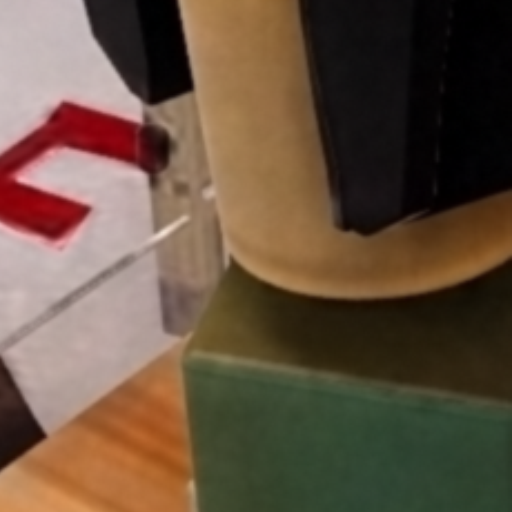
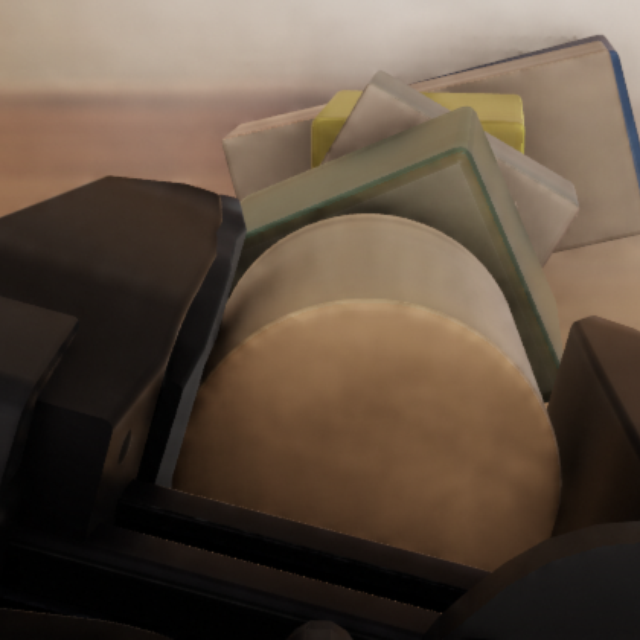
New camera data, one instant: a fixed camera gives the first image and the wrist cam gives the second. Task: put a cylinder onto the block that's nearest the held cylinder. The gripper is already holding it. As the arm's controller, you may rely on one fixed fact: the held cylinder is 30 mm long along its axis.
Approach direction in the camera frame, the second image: [0.08, -0.21, 0.98]
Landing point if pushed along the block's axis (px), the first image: (382,294)
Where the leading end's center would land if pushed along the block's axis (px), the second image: (375,332)
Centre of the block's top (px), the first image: (378,295)
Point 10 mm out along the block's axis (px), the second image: (368,361)

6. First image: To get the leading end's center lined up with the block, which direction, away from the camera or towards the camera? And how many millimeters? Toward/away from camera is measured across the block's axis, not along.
Towards, 0.2 mm
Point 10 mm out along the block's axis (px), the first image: (373,206)
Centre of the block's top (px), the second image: (377,329)

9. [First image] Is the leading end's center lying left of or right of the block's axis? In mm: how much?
Right, 0.4 mm

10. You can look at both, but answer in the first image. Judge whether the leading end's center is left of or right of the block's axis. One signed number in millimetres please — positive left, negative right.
-0.4
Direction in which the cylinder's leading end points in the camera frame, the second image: [-0.01, -0.19, 0.98]

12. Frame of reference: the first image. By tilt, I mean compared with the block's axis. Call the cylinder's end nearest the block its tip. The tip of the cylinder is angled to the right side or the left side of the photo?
It is angled to the right side.

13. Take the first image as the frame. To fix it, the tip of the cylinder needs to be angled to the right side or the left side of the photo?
It needs to be angled to the left side.

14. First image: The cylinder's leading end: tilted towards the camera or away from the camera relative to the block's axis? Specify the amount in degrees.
Towards, 2.7°
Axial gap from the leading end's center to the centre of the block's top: 8.6 mm
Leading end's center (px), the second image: (367,360)
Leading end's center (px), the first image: (378,218)
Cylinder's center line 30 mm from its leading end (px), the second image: (366,487)

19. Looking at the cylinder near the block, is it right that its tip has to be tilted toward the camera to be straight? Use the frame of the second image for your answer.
Yes

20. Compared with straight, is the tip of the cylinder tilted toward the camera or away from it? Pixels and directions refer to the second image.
The tip is tilted 2.2° away from the camera.

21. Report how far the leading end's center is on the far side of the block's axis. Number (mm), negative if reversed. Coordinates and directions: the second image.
0.4

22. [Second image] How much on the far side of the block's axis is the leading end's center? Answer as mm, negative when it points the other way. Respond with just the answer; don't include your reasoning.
0.4
